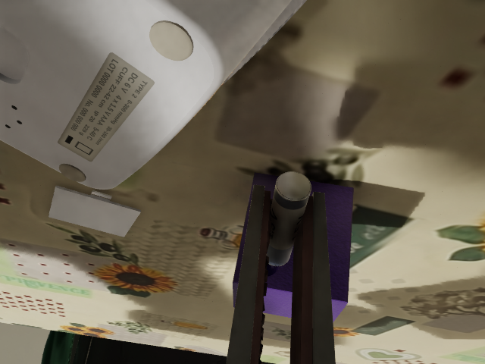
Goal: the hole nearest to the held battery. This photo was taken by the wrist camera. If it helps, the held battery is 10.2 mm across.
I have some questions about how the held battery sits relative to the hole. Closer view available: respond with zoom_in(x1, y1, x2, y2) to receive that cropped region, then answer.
zoom_in(200, 180, 340, 320)
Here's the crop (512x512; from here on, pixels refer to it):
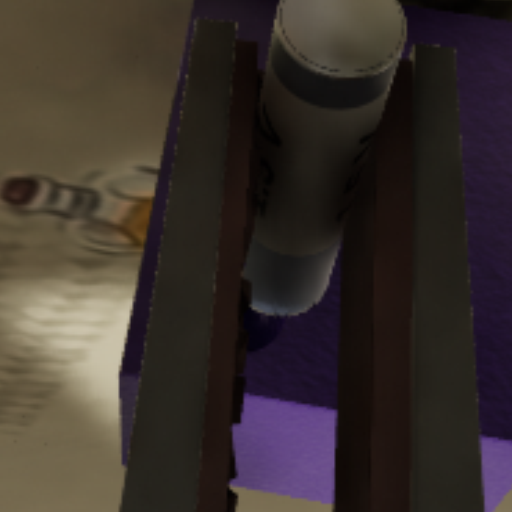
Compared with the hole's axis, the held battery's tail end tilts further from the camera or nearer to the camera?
Further
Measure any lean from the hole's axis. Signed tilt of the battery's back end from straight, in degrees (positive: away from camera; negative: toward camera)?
+5°
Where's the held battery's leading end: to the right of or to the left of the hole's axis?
Right
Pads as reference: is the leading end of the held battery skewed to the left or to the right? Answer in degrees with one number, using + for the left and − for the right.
0
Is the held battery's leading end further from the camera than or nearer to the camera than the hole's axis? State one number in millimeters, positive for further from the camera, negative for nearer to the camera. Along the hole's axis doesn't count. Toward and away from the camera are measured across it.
-7.6
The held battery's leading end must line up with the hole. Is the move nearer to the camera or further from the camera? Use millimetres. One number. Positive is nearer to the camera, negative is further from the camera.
-7.6
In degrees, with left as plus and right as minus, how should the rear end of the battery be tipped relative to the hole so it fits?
+2°
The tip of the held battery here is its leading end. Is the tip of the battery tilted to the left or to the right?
The tip is tilted to the left.
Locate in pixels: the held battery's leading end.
(276, 275)
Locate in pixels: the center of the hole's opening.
(240, 308)
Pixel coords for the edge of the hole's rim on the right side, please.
(285, 317)
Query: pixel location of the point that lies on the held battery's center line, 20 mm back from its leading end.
(302, 175)
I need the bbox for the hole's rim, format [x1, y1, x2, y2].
[194, 266, 286, 353]
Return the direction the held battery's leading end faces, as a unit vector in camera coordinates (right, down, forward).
[-0.05, 0.59, 0.81]
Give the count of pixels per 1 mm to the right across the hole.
8.4
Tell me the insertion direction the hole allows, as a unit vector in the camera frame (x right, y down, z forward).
[-0.01, 0.53, 0.85]
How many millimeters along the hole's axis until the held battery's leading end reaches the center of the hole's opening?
30.4 mm
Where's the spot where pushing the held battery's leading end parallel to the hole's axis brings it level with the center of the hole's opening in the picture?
(257, 375)
